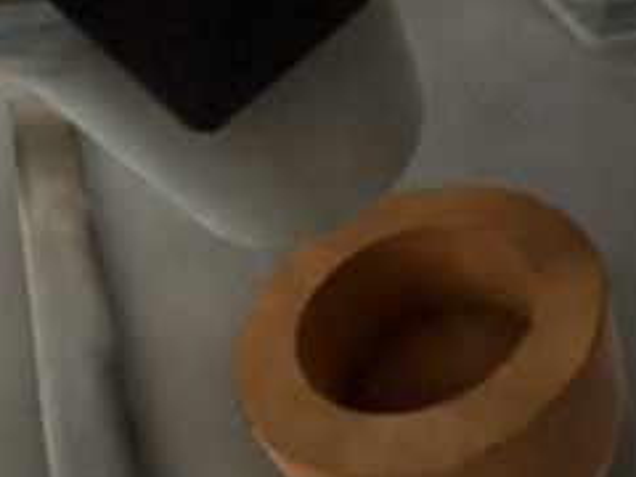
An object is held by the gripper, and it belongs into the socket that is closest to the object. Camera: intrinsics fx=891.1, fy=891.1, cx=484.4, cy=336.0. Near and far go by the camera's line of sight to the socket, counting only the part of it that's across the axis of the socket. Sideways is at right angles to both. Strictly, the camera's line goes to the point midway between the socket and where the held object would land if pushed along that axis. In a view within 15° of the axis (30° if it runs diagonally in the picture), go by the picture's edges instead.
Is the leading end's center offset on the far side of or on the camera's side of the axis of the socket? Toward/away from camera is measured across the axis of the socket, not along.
Far side

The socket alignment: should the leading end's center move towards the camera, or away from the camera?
Towards

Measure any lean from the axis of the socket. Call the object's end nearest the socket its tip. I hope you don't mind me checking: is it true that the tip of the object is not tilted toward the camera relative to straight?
Yes

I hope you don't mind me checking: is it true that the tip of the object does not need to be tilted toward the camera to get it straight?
No

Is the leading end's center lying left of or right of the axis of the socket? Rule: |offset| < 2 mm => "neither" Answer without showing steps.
Left

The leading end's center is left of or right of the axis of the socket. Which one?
Left

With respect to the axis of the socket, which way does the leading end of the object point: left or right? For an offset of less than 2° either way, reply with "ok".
Right

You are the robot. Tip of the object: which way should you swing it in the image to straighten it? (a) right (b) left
b

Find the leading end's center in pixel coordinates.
(303, 136)

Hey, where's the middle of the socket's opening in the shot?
(413, 311)

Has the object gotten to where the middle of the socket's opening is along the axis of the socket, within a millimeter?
No

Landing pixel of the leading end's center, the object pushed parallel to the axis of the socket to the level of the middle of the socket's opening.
(383, 304)

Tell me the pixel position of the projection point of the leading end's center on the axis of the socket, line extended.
(337, 141)
